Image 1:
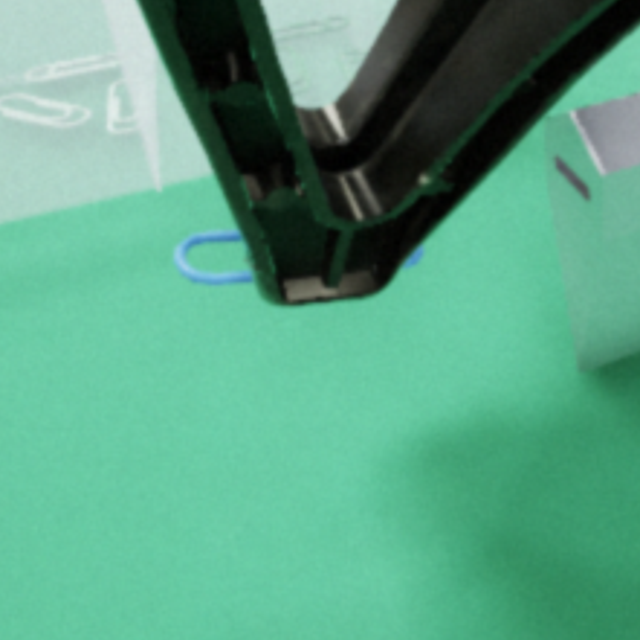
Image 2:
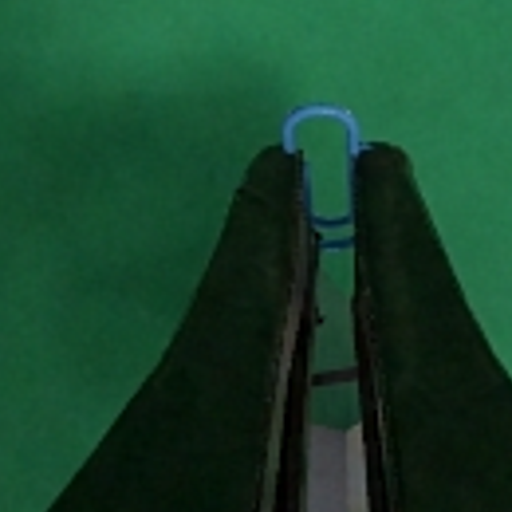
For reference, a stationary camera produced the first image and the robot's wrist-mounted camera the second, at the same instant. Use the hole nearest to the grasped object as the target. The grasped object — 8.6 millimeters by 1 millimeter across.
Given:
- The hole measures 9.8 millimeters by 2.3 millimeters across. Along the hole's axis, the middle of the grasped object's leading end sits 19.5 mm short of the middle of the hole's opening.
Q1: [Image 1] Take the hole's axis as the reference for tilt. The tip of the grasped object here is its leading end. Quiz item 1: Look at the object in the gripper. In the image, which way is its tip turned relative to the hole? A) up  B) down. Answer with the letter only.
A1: B
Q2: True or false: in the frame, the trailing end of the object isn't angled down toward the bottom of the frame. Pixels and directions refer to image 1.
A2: True
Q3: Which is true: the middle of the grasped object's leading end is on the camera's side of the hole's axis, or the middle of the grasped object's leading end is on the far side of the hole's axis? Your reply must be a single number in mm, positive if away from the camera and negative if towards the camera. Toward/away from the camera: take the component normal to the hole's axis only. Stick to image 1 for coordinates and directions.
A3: 3.4
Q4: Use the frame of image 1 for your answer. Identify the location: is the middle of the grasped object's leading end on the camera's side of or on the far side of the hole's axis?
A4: Far side
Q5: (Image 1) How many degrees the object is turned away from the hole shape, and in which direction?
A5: 12.4° clockwise
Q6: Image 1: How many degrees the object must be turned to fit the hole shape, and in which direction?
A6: 12.4° counterclockwise
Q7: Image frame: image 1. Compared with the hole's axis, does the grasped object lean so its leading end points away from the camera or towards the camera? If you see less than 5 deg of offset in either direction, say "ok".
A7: Away
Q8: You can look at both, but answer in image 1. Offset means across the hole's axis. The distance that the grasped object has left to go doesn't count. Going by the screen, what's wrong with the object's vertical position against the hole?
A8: It's low
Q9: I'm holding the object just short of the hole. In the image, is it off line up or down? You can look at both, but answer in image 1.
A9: down
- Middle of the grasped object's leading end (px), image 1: (422, 240)
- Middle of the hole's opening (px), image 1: (571, 177)
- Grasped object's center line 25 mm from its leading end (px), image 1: (206, 254)
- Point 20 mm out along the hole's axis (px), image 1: (418, 221)
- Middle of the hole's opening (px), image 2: (330, 377)
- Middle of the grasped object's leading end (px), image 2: (332, 247)
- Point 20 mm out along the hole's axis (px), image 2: (327, 268)
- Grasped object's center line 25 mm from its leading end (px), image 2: (326, 126)
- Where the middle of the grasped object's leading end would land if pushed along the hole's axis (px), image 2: (335, 354)
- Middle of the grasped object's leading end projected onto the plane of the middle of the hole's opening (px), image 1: (567, 197)
